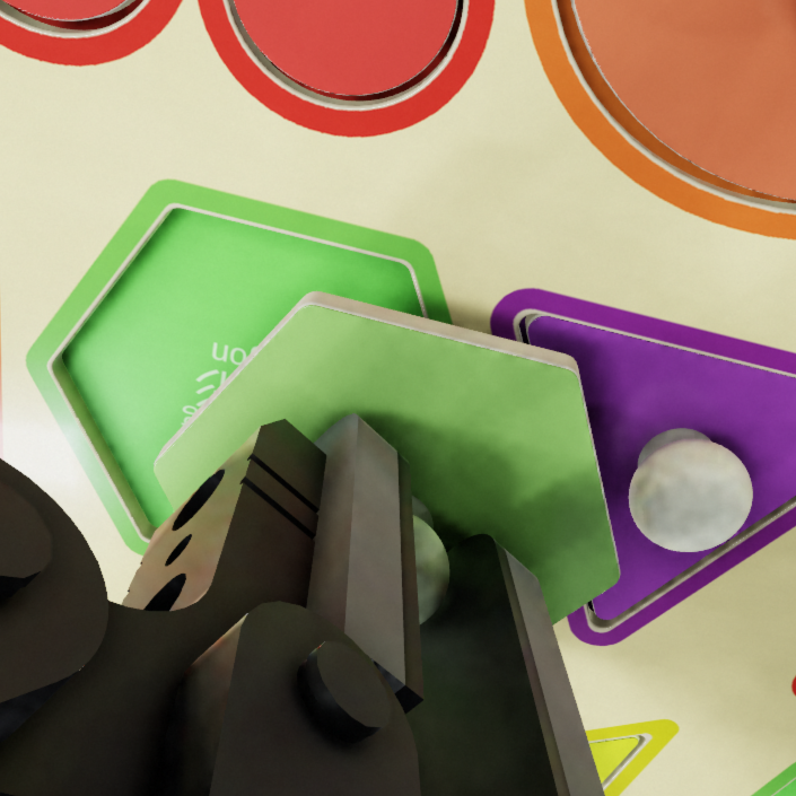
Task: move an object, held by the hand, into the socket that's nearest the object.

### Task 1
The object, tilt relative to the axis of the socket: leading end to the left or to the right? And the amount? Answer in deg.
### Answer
0°
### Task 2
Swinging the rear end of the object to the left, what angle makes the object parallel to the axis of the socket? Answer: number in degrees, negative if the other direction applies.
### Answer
0
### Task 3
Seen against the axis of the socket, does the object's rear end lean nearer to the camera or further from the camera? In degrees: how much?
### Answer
3° further
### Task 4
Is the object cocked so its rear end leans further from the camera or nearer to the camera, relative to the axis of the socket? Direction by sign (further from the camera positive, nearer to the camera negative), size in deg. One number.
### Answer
+3
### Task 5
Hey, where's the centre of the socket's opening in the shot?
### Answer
[262, 416]
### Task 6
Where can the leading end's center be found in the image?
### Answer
[392, 507]
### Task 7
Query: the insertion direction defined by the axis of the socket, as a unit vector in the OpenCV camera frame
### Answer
[0.08, -0.54, 0.84]
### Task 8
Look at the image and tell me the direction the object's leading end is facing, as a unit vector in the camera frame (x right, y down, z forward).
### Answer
[0.09, -0.57, 0.81]
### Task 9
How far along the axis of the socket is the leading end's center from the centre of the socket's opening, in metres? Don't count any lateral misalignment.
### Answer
0.0148 m
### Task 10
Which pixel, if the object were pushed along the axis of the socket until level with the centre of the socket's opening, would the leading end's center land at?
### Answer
[402, 440]
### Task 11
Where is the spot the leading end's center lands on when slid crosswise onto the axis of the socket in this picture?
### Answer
[233, 479]
